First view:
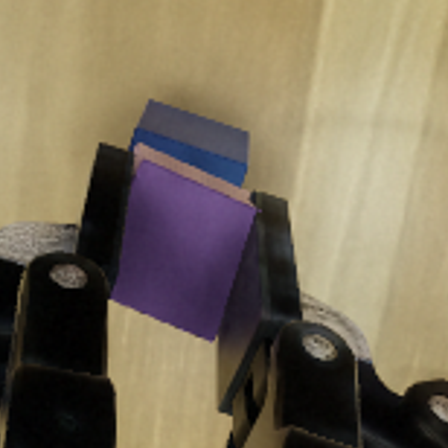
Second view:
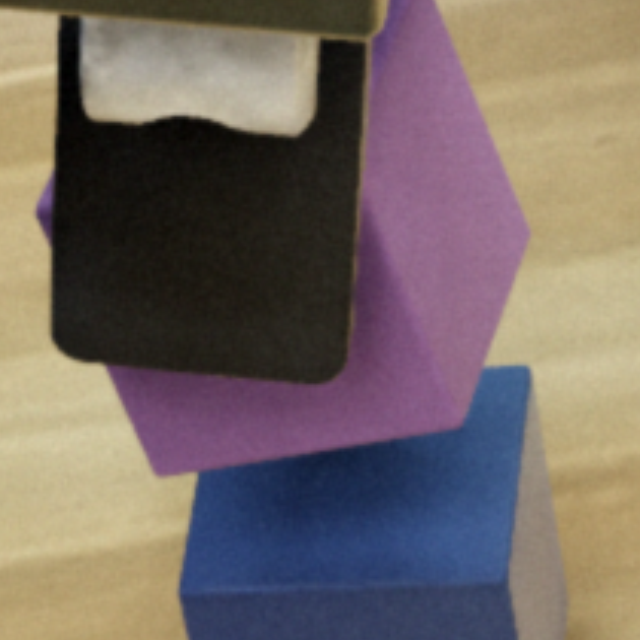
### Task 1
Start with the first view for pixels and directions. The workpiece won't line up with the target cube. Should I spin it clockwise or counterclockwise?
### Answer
Spin it 7° counterclockwise.

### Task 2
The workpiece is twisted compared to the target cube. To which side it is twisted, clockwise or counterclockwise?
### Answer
Clockwise

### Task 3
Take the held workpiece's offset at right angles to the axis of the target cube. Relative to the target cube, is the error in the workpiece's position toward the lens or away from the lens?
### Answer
Away from the lens

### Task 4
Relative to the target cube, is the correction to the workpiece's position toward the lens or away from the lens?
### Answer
Toward the lens

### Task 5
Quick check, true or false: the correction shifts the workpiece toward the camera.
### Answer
True

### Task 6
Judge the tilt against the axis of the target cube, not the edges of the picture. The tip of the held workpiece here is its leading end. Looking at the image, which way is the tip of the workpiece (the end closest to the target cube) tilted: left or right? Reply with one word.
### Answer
left

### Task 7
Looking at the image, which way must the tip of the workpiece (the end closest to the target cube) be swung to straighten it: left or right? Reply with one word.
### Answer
right

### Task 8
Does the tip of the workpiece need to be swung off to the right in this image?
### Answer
Yes.

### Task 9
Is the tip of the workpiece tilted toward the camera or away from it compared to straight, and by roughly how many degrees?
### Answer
Away from the camera, 13°
